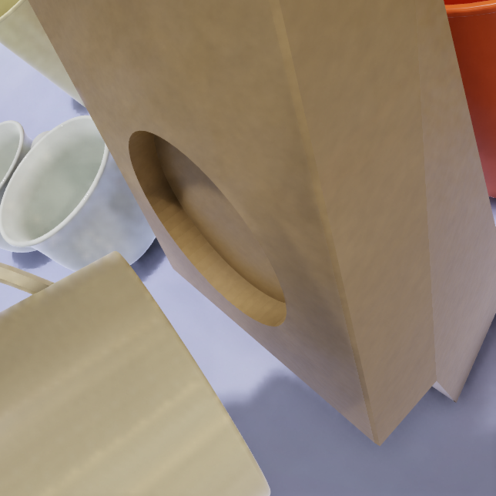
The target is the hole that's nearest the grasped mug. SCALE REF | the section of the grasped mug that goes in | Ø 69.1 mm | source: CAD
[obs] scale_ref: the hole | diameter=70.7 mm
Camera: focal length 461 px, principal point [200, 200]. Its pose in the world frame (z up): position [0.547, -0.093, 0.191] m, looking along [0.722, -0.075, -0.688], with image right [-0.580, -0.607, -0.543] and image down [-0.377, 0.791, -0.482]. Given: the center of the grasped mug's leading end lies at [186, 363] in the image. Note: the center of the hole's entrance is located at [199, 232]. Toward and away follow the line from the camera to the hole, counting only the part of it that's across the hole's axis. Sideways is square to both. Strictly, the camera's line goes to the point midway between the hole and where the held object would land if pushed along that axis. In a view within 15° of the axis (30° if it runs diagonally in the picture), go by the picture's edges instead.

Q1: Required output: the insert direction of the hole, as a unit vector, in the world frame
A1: [0.00, -0.94, -0.35]
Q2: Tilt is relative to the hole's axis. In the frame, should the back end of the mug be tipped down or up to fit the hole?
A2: down
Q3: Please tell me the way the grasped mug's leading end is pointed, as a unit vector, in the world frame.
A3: [-0.10, -0.92, -0.38]
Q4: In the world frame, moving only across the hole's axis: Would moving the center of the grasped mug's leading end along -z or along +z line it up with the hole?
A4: +z
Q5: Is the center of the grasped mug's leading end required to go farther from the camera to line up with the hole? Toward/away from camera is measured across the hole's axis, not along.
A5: yes
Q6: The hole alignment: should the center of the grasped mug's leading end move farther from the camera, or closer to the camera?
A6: farther
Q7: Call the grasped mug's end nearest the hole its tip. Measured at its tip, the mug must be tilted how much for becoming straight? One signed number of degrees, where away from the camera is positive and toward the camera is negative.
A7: +3°
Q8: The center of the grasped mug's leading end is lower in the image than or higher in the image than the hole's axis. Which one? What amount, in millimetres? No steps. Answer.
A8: 25 mm lower
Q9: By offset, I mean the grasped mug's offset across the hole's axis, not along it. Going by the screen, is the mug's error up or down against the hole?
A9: The error is down on the screen.
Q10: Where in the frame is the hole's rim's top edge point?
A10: [128, 144]
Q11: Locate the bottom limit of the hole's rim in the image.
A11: [276, 326]
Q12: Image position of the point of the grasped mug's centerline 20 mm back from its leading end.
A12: [118, 412]
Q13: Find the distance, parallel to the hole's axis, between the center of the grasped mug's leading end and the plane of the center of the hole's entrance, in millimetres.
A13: 28 mm
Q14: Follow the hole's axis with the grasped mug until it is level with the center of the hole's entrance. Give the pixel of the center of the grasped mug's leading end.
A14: [264, 294]
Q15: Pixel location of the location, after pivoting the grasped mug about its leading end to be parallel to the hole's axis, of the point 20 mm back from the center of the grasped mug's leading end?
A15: [122, 419]
